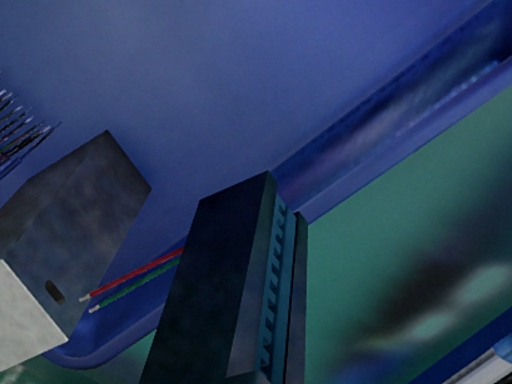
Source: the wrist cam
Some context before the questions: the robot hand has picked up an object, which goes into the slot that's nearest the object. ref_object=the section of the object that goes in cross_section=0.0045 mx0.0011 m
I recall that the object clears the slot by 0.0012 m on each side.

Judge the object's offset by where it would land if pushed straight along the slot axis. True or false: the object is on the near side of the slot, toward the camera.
True
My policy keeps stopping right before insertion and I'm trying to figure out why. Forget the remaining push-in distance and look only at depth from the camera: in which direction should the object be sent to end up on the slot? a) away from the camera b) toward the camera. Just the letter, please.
a
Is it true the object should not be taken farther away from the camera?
No
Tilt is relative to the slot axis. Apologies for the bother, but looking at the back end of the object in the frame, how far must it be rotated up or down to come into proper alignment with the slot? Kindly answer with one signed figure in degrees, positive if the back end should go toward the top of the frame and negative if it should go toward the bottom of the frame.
-2°
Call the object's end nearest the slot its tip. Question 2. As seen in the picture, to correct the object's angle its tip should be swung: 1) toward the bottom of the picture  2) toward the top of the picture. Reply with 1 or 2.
2
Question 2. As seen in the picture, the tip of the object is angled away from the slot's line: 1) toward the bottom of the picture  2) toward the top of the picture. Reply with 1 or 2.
1
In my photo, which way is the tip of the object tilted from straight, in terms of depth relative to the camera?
Toward the camera
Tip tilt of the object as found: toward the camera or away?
As found, the tip is tilted 3° toward the camera.
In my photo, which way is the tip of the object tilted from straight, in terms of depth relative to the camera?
Toward the camera
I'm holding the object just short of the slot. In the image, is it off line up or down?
down
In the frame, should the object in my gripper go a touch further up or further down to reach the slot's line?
up
